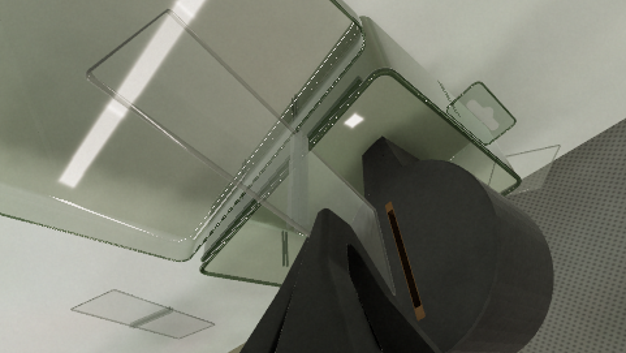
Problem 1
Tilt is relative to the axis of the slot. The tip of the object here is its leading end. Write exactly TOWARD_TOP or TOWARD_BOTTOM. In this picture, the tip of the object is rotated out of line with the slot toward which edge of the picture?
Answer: TOWARD_BOTTOM
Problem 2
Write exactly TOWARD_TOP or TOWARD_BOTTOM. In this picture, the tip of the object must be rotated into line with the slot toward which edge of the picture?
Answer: TOWARD_TOP
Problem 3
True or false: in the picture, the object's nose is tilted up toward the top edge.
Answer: False
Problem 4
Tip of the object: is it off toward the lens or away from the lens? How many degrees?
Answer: Away from the lens, 4°
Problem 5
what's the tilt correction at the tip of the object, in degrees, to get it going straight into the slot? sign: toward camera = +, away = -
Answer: +4°
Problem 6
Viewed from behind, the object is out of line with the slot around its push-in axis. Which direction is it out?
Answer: Counterclockwise
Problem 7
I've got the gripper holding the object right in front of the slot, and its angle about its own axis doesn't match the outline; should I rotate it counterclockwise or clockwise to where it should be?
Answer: Rotate it 4° clockwise.
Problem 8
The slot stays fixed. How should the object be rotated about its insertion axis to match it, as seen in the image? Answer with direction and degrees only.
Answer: clockwise 4 degrees
